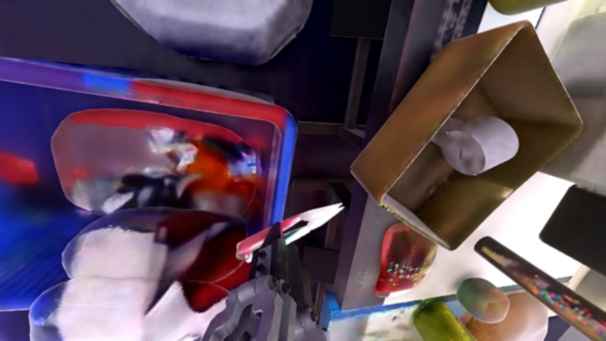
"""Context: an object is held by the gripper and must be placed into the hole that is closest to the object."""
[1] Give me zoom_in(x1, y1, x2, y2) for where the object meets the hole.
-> zoom_in(230, 60, 500, 330)
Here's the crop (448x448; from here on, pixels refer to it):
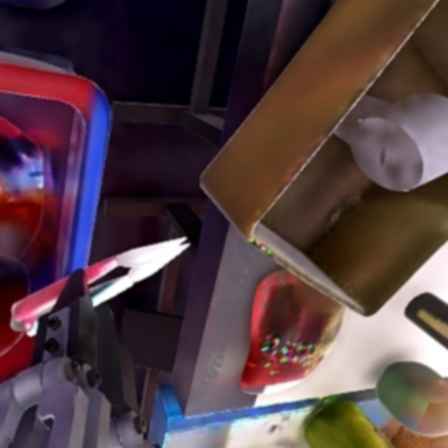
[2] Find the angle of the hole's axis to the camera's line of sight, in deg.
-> 53
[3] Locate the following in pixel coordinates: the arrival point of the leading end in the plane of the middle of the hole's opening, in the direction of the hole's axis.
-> [376, 151]
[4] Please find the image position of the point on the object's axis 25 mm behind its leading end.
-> [143, 262]
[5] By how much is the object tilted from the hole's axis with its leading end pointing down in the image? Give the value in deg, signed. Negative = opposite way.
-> 0
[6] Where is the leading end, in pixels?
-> [187, 241]
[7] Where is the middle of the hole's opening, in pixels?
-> [382, 154]
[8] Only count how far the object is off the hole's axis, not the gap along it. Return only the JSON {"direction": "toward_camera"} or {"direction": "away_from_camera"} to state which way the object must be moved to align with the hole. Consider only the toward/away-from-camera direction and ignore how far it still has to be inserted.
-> {"direction": "toward_camera"}
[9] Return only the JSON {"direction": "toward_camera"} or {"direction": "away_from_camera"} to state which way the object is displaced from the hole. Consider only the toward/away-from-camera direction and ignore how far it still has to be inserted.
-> {"direction": "away_from_camera"}
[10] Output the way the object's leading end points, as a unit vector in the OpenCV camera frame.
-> [0.87, -0.46, -0.15]
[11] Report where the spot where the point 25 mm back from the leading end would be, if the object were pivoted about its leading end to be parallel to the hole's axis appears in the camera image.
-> [142, 262]
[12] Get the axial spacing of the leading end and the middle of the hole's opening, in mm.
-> 105.3
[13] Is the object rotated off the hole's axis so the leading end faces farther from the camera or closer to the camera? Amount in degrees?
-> 10 degrees closer
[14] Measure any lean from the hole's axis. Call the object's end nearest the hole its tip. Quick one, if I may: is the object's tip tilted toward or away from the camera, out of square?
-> Toward
